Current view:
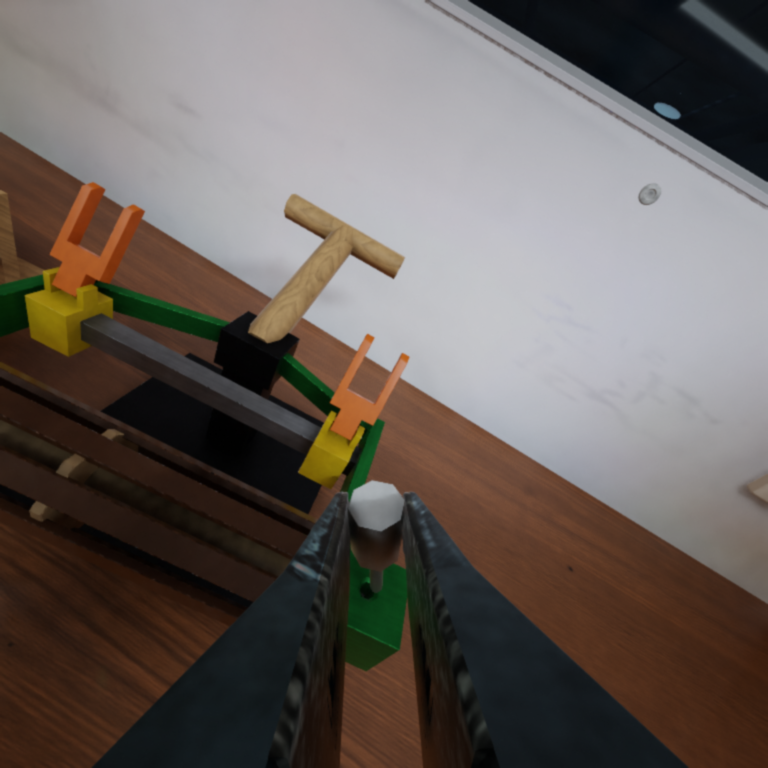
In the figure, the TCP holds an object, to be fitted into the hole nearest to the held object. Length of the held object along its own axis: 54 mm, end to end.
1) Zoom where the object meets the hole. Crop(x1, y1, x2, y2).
crop(320, 530, 450, 660)
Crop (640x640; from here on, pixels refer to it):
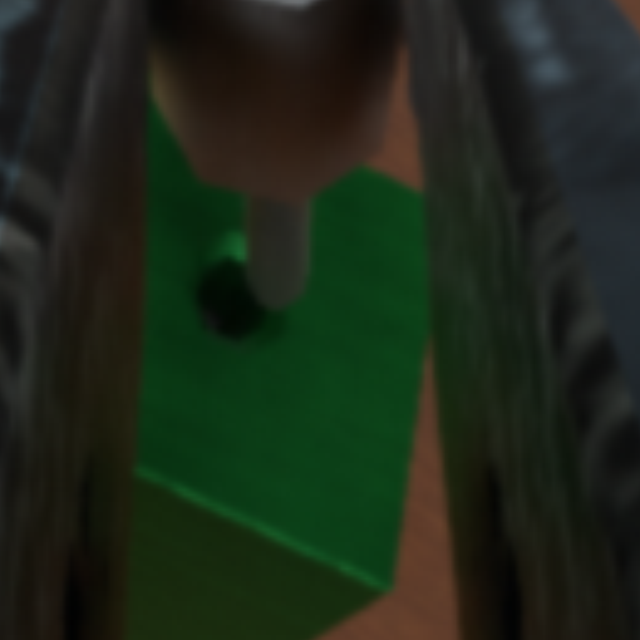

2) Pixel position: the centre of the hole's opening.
(239, 291)

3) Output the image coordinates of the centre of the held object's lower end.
(277, 297)

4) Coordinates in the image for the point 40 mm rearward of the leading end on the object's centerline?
(277, 10)

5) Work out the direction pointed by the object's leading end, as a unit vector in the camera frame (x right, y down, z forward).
[-0.01, 0.78, 0.62]

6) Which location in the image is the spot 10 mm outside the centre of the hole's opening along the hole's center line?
(296, 236)

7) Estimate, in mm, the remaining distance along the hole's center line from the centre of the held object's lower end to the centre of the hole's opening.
6.6 mm

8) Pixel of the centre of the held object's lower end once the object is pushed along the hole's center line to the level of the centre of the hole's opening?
(239, 332)

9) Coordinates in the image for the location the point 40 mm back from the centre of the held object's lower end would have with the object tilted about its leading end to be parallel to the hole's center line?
(564, 33)

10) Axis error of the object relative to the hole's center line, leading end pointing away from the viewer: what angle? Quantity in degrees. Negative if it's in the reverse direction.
19

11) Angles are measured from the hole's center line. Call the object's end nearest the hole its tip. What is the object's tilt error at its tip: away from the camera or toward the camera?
The tip is off by 19° away from the camera.

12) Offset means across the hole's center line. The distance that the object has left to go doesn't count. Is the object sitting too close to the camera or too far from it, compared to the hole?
Too close

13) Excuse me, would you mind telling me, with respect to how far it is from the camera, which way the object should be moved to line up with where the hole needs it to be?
Farther from the camera
